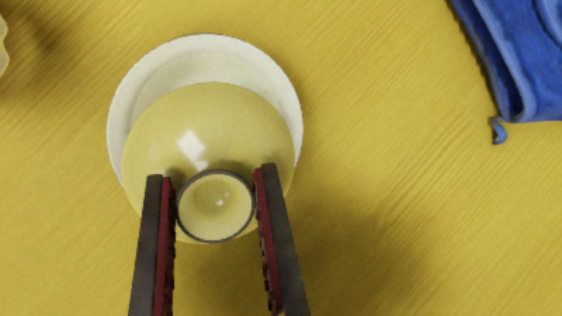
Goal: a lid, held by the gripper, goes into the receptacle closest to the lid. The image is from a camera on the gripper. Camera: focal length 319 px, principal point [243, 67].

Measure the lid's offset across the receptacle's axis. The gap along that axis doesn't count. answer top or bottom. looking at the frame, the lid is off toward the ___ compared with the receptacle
bottom
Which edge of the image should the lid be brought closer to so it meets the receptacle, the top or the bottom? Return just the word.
top
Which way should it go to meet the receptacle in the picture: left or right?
Left
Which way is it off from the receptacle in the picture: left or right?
Right
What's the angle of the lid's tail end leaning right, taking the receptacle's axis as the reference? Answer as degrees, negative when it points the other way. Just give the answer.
1.8
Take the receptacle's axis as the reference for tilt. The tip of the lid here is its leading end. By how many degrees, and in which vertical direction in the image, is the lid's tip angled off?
9.0° up
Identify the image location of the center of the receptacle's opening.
[208, 131]
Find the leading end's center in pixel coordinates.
[211, 164]
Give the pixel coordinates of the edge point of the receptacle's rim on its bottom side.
[208, 224]
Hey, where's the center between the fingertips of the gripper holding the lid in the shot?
[213, 182]
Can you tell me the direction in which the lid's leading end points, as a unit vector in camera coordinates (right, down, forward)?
[-0.14, -0.17, 0.97]
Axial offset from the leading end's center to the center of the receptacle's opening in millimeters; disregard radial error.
Hard to tell when looking along the axis: about 0 to 13 mm. A look from the side would settle it.
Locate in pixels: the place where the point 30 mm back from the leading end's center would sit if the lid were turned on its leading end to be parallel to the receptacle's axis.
[212, 193]
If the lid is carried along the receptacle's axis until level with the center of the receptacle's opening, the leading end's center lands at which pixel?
[211, 159]
